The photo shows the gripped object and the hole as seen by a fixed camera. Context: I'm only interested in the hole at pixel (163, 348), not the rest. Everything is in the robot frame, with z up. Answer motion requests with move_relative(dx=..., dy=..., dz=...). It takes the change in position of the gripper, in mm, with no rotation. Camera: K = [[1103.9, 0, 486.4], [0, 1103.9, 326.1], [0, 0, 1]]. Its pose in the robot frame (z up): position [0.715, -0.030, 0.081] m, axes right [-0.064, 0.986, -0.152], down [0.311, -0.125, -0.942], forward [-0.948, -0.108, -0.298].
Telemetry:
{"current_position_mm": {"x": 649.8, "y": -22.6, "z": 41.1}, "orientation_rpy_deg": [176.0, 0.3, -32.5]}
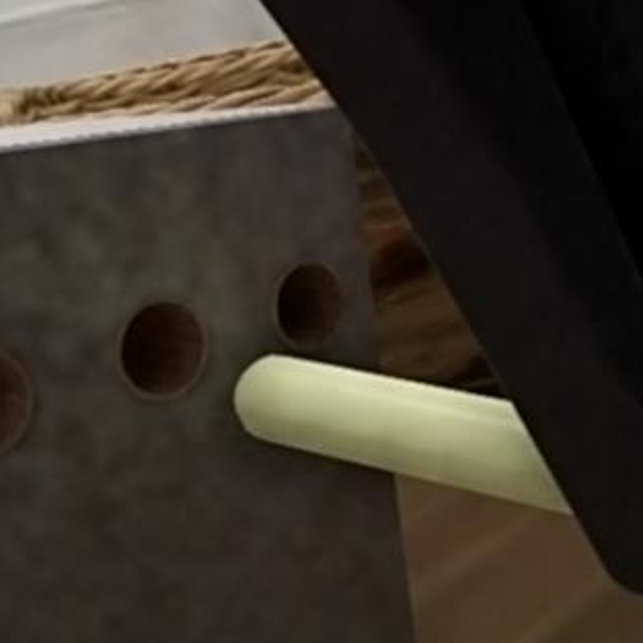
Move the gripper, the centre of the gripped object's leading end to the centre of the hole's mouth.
move_relative(dx=3.0, dy=-5.8, dz=6.1)
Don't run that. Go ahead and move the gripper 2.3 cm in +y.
move_relative(dx=0.0, dy=23.0, dz=0.0)
